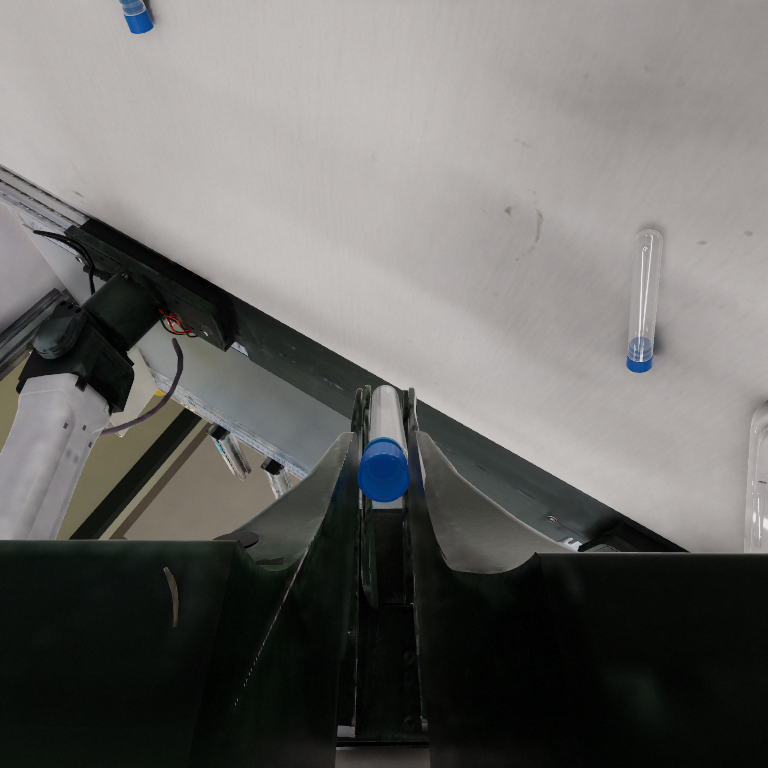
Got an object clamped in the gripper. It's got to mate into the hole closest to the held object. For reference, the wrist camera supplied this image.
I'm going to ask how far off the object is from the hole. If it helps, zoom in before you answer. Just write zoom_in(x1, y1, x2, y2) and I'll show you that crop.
zoom_in(310, 390, 440, 520)
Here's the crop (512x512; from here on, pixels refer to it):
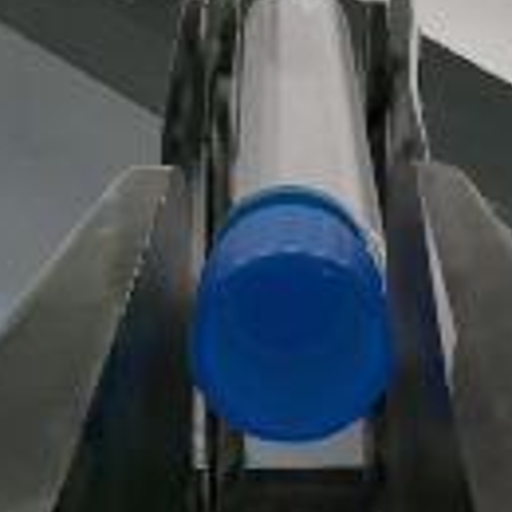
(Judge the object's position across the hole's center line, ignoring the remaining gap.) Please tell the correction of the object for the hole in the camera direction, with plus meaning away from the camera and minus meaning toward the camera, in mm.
+6 mm
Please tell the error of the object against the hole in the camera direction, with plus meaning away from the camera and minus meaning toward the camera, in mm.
-6 mm
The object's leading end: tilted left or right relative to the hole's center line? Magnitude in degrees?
0°
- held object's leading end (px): (289, 251)
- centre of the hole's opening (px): (311, 275)
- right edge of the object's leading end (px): (367, 248)
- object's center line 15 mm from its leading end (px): (290, 338)
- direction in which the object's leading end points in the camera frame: [-0.01, -0.24, 0.97]
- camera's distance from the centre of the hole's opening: 15.9 cm
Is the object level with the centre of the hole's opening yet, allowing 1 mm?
no
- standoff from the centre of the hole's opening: 1.1 cm
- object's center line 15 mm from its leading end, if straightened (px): (292, 338)
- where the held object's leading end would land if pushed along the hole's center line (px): (287, 196)
